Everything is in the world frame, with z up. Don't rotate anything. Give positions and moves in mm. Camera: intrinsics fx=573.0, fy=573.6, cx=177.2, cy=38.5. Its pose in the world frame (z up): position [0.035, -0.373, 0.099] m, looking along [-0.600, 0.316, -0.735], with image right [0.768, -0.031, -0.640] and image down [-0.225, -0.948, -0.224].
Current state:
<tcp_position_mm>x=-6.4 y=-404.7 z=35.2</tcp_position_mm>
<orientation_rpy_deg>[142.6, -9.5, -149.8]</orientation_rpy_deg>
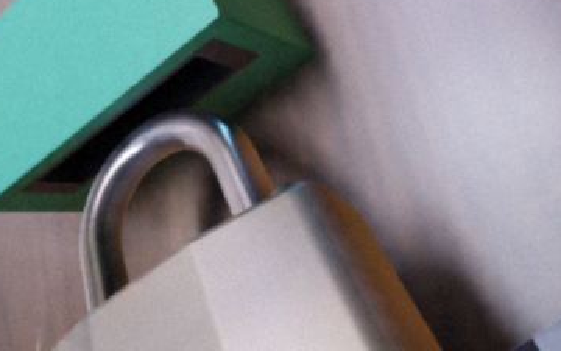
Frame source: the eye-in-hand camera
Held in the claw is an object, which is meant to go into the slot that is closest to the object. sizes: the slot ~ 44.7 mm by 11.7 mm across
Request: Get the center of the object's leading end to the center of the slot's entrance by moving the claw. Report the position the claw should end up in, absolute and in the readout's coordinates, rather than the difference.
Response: x=-9.6 y=-403.7 z=34.7

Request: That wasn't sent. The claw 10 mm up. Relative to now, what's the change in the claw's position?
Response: x=0.0 y=0.0 z=10.0

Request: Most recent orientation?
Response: [142.6, -9.5, -149.8]
